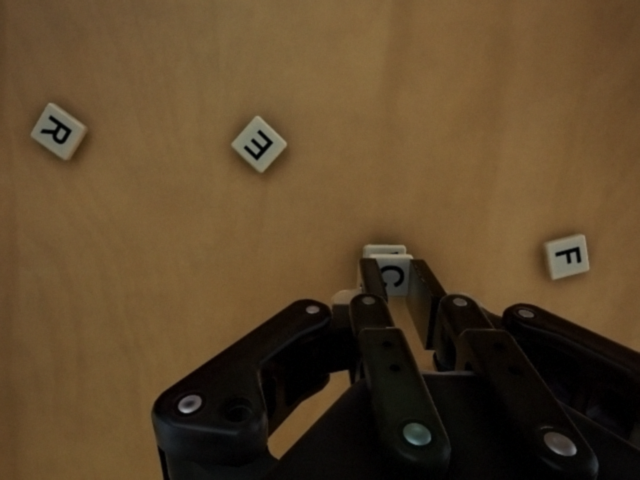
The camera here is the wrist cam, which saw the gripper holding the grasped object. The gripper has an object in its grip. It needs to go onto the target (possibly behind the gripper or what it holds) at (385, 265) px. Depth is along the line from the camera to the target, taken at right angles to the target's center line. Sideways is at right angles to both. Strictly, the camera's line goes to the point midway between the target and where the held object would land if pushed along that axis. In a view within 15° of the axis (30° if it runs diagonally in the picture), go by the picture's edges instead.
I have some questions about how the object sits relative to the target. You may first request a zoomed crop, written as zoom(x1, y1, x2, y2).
zoom(350, 220, 450, 320)
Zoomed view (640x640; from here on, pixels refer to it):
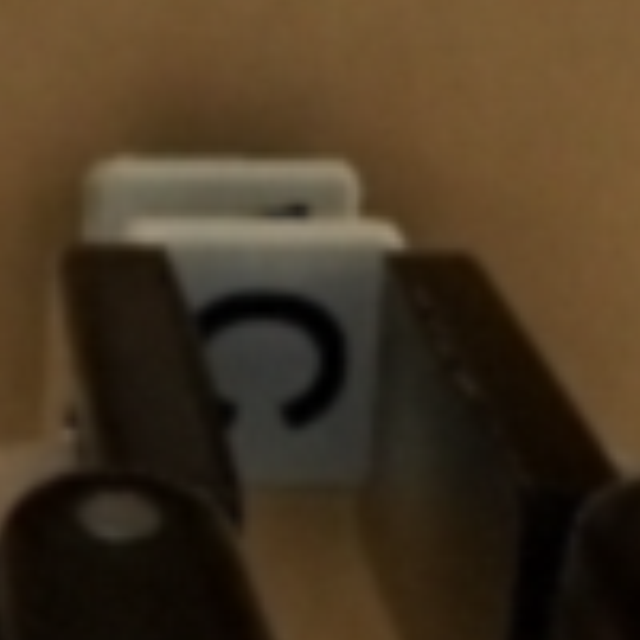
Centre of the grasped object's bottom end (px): (250, 345)
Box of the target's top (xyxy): [96, 166, 364, 416]
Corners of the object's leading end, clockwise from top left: (120, 214), (397, 216), (377, 472), (108, 469)
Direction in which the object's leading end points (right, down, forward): [0.00, -0.27, 0.96]
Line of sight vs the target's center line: 19°
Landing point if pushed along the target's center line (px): (223, 293)
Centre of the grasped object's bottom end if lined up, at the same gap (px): (256, 344)
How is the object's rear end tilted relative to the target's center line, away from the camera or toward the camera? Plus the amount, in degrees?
Away, 3°
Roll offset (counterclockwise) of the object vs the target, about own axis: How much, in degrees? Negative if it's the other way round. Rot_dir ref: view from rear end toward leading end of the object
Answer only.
0
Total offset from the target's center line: 0.4 mm
